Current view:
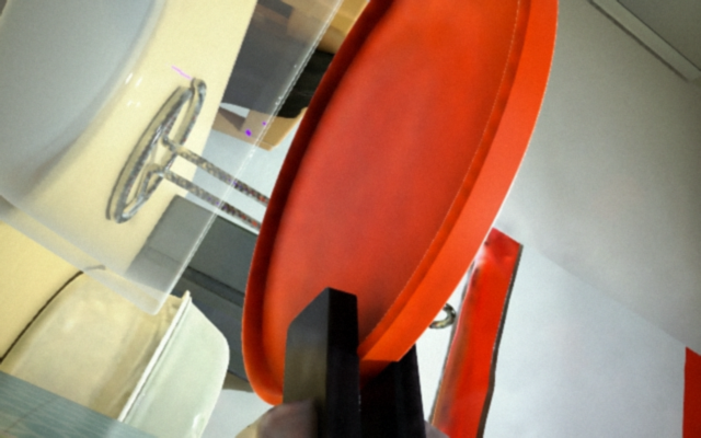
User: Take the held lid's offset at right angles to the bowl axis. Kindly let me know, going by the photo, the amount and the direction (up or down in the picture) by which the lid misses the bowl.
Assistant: Up, 7.4 mm
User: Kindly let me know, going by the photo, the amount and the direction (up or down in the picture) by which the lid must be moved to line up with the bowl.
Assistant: Down, 7.4 mm
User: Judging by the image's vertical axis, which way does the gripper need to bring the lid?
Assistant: Down
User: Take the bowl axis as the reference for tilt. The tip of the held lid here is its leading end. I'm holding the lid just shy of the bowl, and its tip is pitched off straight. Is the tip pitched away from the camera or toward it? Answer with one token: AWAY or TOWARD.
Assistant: TOWARD
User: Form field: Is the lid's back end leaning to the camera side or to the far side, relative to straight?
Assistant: The back end leans 8° to the far side.
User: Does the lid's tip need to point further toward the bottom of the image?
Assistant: No
